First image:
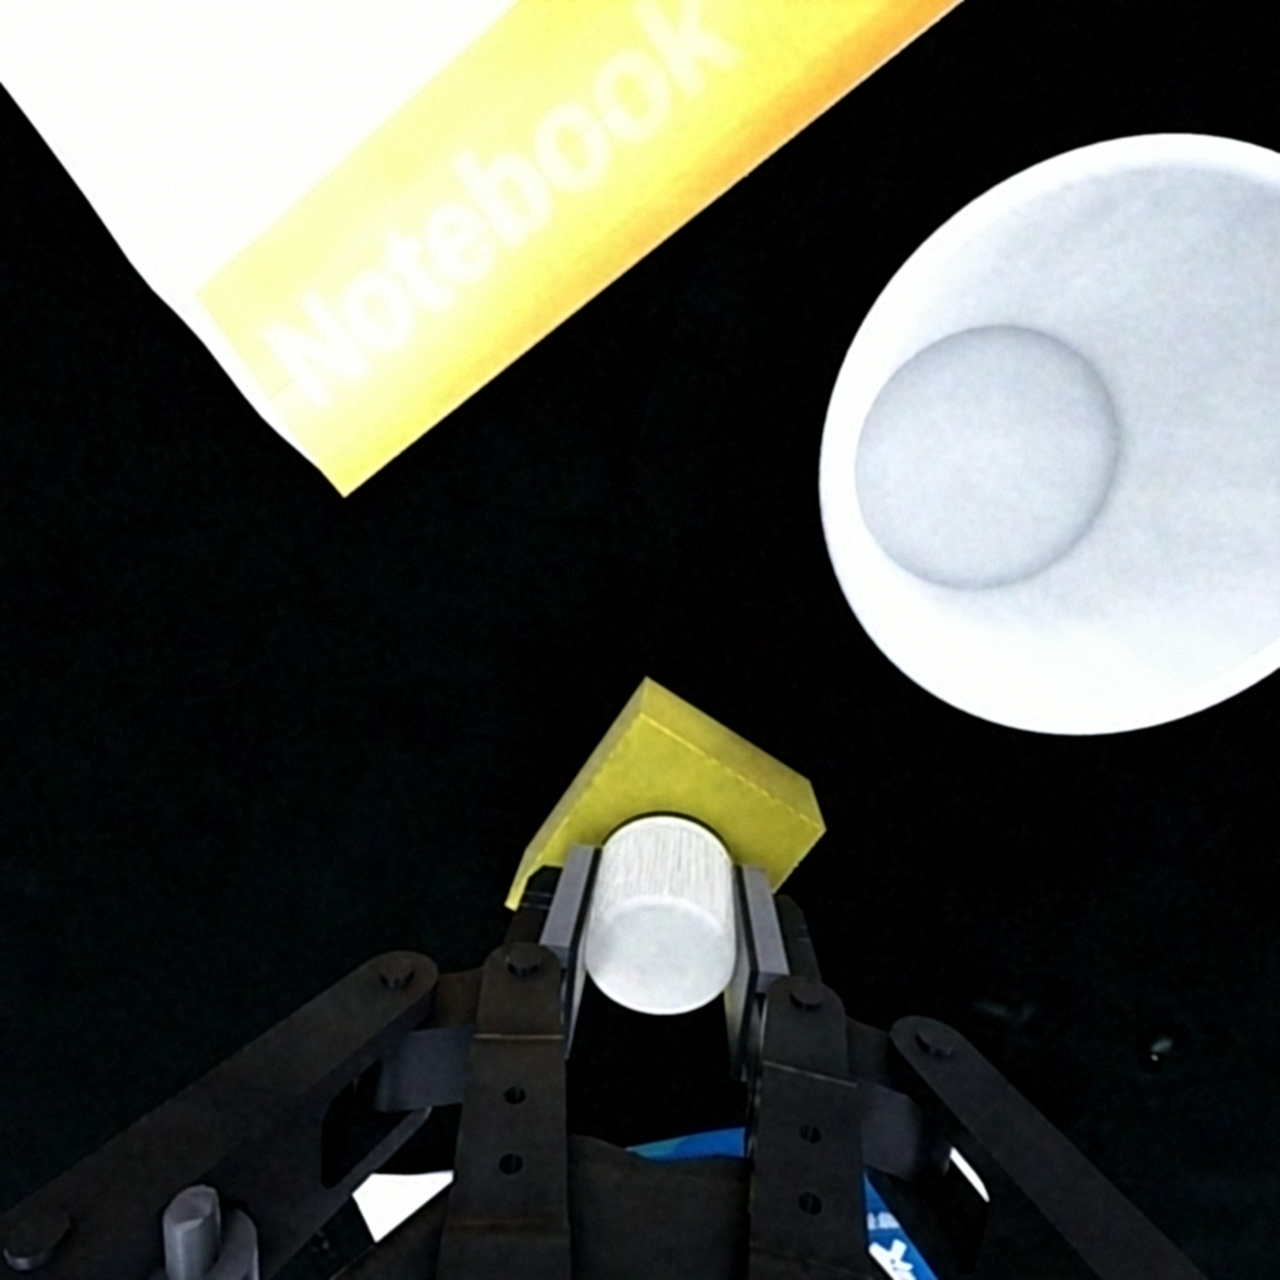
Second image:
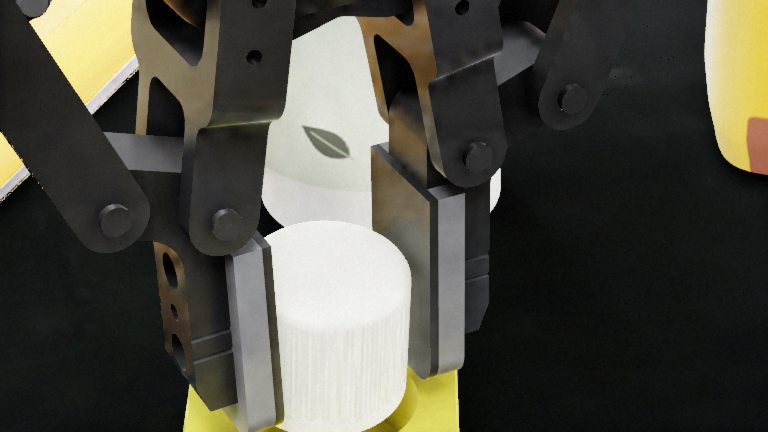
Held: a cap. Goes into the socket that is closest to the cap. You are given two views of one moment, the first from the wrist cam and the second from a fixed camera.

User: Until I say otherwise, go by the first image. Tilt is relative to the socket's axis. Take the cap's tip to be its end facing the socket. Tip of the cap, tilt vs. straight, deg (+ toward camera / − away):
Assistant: 6°
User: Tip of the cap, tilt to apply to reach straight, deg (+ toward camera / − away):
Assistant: -6°
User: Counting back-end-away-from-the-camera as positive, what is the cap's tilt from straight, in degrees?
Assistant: 6 degrees
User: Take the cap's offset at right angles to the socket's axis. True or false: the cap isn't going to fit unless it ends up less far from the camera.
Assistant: False
